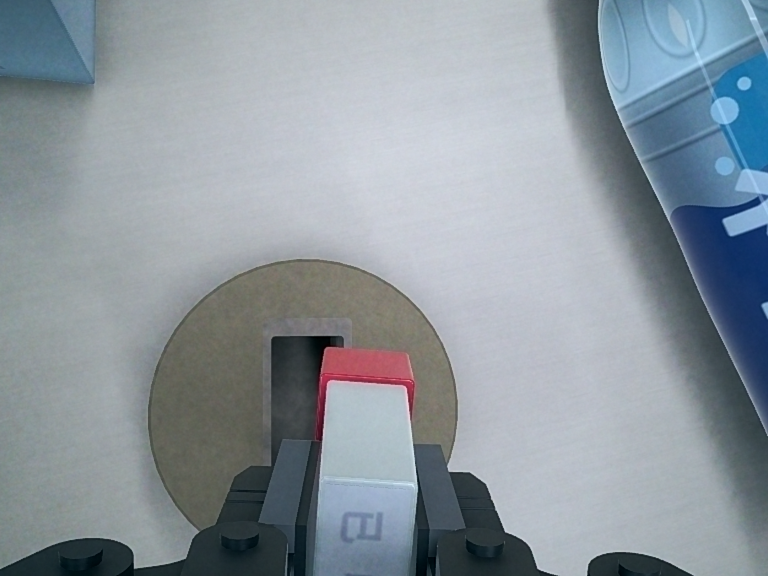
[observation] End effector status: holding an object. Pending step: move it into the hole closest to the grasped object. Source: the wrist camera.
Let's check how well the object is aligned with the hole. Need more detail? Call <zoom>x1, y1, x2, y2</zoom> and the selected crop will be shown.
<zoom>190, 206, 560, 576</zoom>
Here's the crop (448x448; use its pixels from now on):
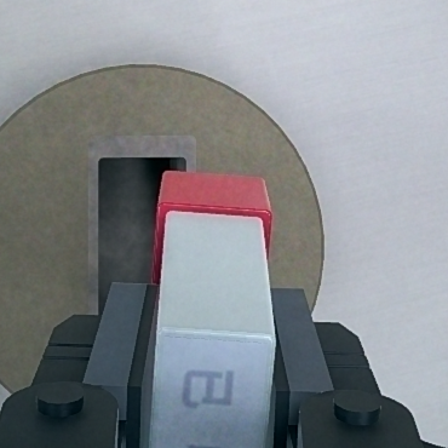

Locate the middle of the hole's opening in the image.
(142, 252)

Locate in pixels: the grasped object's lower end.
(205, 280)

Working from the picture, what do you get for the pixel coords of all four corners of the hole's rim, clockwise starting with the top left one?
(98, 157), (186, 156), (186, 344), (98, 348)

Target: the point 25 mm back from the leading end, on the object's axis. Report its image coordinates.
(205, 335)

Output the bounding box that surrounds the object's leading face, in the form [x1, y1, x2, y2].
[147, 169, 265, 387]

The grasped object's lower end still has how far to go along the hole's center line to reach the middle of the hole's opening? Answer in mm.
Hard to tell from nearly end-on: roughly 18 to 41 mm. A side view would help.

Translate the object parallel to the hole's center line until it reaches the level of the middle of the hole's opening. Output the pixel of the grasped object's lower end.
(180, 251)

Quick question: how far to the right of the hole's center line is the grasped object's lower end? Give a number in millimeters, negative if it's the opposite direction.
7.8

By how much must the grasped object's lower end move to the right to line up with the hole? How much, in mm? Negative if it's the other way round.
-7.8

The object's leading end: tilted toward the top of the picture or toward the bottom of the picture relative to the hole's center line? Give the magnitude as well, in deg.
9.0° up

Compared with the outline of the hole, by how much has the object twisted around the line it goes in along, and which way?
Clockwise, 3.9°.

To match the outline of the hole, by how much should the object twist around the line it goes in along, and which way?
Anticlockwise, 3.9°.

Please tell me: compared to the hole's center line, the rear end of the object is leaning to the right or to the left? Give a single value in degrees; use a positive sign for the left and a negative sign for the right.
8.2

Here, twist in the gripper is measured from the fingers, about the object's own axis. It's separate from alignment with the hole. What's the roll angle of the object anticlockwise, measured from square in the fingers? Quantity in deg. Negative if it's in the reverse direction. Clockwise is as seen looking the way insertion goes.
-2.4

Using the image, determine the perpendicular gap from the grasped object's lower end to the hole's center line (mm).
7.8
